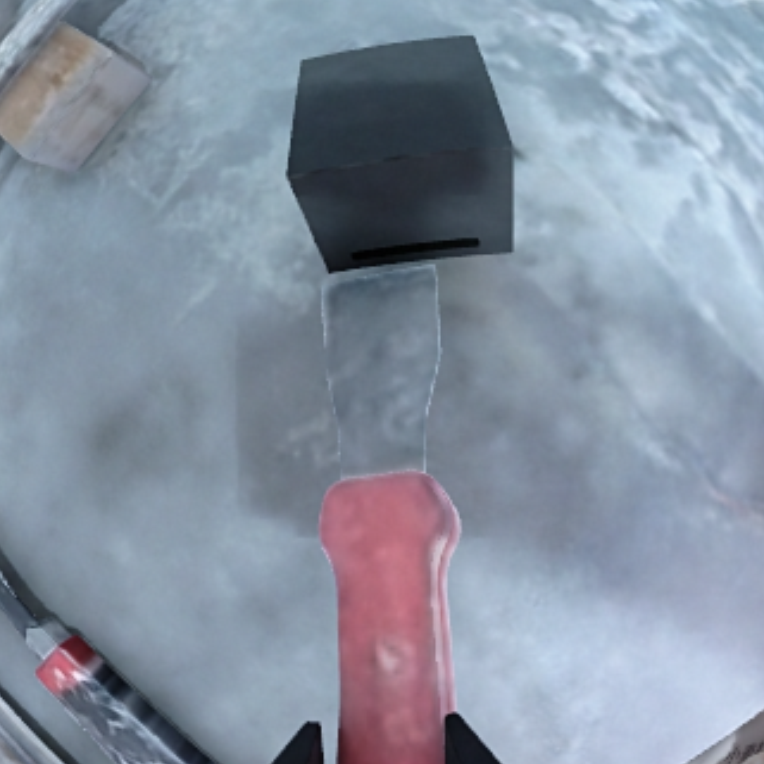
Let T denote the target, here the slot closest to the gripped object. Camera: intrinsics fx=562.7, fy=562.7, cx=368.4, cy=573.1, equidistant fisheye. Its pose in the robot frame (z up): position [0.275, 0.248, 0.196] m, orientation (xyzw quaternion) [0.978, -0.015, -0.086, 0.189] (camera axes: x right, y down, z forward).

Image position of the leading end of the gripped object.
(377, 274)
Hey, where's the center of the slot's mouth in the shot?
(414, 248)
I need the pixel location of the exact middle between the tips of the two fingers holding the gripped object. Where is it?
(380, 740)
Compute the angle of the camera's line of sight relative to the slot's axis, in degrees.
46.3
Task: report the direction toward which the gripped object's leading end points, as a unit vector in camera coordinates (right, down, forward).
[-0.03, -0.99, 0.15]
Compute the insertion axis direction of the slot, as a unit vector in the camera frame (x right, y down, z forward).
[-0.02, -0.98, 0.19]
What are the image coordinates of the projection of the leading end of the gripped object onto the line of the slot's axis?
(415, 256)
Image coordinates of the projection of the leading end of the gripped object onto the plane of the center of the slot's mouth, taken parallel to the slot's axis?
(376, 265)
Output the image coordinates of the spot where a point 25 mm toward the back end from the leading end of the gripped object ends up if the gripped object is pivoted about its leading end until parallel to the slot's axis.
(379, 355)
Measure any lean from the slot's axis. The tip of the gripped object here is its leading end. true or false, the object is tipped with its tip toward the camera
true
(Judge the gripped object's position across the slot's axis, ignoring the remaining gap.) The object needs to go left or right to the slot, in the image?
Right
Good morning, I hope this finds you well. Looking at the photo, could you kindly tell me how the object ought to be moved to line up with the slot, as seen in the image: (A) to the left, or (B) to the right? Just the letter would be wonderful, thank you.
B
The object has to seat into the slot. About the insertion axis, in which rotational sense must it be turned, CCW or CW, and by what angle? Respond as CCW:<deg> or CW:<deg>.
CW:6.5
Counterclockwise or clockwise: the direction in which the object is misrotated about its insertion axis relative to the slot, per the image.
counterclockwise
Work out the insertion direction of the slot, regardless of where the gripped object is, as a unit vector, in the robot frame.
[-0.05, 0.84, -0.53]
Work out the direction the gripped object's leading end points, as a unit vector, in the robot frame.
[-0.06, 0.87, -0.50]
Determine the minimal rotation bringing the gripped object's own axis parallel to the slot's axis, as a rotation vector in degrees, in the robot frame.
[-3, 0, 0]
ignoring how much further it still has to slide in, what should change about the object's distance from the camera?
make it closer
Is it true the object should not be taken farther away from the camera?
Yes
